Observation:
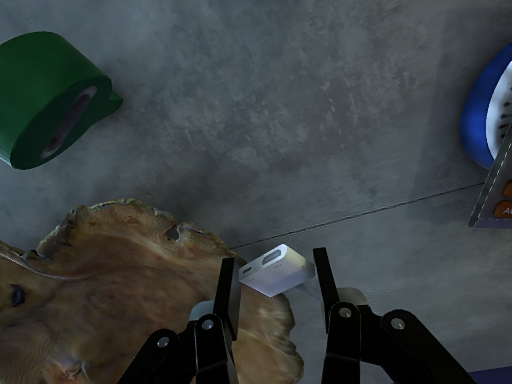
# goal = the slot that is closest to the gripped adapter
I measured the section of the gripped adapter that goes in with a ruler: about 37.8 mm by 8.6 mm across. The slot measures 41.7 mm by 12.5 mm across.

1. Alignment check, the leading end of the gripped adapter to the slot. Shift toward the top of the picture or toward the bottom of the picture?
down

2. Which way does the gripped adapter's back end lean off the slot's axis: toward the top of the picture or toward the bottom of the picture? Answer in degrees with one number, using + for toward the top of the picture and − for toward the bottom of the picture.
7

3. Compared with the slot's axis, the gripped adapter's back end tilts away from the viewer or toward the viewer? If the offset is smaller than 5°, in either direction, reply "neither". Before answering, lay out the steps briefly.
If it were straight, the gripped adapter would be seen about 115° from end-on
It's seen about 127° from end-on
Its back end leans 127 - 115 = 12° away from the viewer, so its leading end points toward the viewer
Final answer: away

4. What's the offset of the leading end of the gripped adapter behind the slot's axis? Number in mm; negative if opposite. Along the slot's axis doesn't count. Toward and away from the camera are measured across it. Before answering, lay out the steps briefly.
Leading end at (260, 262), slot at (68, 123)
Gap along the axis ≈ 121.3 mm
Pushed straight in, it lands at (57, 101)
Its miss has a component of 23.1 px toward the viewer
Scale that way ≈ 0.83 px/mm
Offset = 23.1 / 0.83 = 27.8 mm
Final answer: -27.8

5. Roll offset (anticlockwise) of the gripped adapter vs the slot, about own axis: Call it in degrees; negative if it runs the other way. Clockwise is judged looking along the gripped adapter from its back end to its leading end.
10

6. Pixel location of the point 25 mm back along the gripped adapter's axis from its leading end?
(289, 280)

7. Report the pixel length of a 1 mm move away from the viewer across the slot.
0.7

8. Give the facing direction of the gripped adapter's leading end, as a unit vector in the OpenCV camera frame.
[-0.70, -0.53, -0.48]

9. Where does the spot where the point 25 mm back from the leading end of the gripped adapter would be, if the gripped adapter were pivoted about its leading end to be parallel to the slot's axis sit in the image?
(291, 288)
